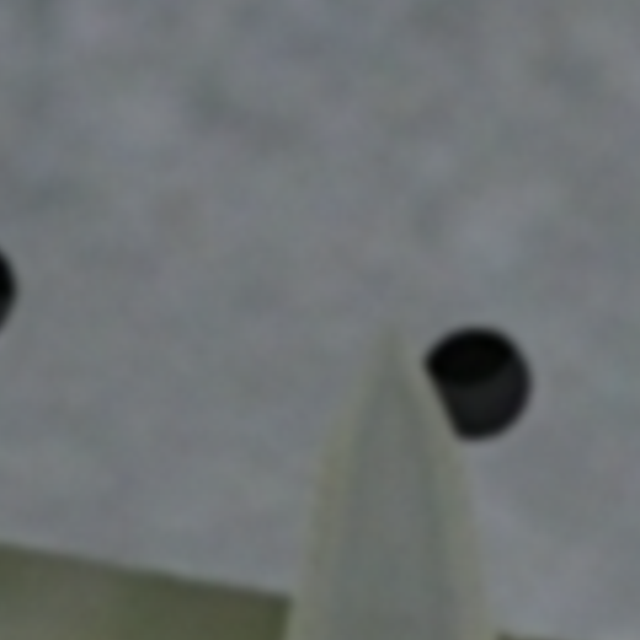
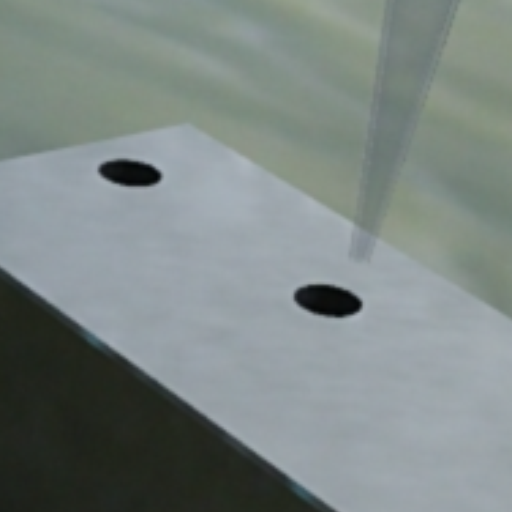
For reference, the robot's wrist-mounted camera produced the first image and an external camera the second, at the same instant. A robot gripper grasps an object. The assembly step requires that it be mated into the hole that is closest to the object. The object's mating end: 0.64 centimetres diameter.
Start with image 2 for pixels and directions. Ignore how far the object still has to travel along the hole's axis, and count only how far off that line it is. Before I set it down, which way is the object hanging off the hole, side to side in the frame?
Right

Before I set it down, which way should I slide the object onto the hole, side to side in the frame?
Left

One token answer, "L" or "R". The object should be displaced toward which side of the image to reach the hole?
L

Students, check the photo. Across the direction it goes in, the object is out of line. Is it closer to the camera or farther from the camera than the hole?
Closer

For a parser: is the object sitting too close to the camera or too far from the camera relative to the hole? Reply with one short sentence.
It is too close to the camera.

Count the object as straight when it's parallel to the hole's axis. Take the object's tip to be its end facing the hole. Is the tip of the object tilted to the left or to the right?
The tip is tilted to the left.

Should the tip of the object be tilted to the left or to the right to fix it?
The tip should be tilted to the right.

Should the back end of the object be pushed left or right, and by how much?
Left, 4°

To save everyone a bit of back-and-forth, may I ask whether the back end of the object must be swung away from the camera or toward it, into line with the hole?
Toward

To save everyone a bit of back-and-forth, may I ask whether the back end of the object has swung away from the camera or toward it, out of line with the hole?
Away
